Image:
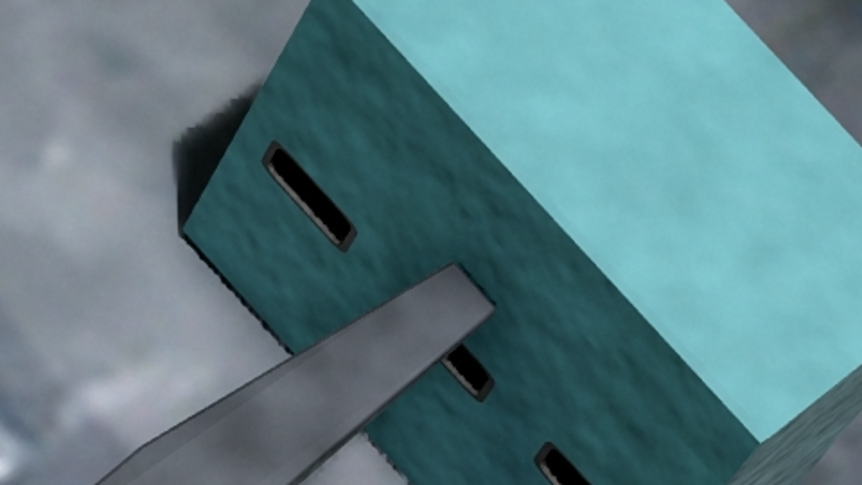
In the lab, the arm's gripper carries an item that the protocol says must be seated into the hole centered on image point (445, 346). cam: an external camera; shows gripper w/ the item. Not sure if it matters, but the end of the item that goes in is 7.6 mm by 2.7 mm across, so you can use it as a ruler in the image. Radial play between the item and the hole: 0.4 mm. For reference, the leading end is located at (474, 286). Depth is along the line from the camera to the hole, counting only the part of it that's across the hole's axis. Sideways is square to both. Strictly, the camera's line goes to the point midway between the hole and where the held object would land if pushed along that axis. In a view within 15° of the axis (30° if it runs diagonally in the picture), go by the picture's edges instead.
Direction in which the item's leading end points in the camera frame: [0.68, -0.50, 0.53]
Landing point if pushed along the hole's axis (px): (476, 285)
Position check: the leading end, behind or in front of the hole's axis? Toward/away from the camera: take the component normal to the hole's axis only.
In front
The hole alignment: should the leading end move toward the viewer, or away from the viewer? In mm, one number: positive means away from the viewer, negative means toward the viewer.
8
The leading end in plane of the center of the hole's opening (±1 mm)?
Yes
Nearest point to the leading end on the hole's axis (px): (443, 347)
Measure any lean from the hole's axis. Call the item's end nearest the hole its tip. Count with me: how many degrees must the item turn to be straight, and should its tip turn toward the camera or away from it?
1.5 degrees, away from the camera.
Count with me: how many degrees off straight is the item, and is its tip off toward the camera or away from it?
1.5 degrees, toward the camera.
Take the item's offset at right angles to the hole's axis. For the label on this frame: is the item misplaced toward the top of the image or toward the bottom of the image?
Top
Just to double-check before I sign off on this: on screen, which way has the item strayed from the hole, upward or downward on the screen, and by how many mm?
Upward, 2 mm
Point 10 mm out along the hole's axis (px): (352, 414)
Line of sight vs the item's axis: 58.3°
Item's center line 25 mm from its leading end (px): (229, 464)
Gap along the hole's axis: 0 mm
